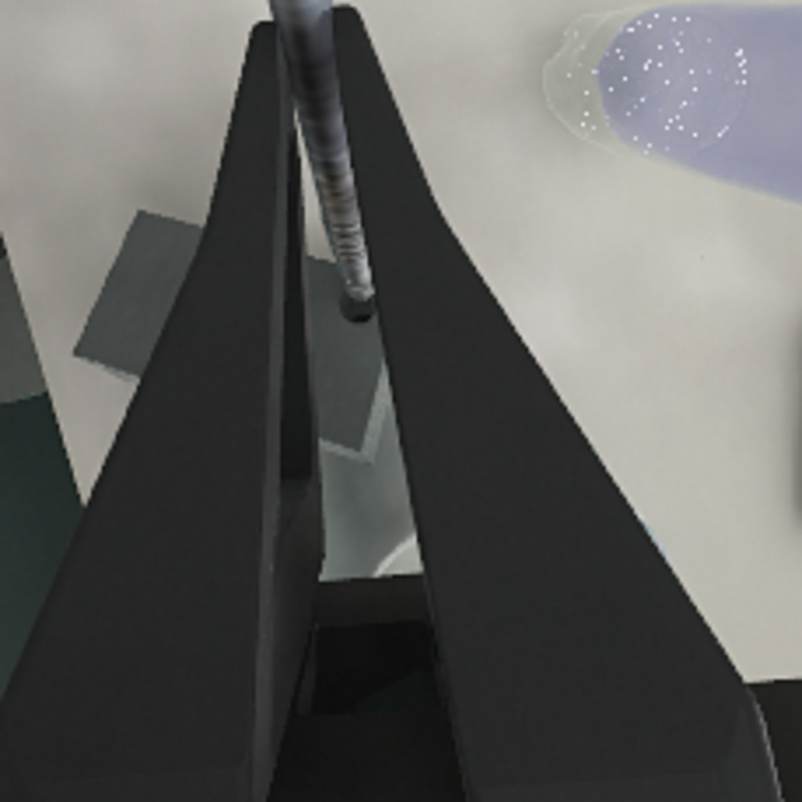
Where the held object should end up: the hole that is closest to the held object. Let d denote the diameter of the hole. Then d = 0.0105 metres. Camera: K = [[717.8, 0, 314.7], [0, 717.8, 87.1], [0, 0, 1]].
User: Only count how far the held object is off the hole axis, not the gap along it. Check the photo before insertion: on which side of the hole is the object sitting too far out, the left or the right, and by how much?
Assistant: The right, 2.2 mm
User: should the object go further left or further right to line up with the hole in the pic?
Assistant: further left
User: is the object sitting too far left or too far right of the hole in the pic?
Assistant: too far right
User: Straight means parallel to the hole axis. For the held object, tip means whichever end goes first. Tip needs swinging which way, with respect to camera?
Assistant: Away from the camera.
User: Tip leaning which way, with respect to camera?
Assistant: Toward the camera.
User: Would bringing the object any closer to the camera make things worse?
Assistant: No
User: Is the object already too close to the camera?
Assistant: No
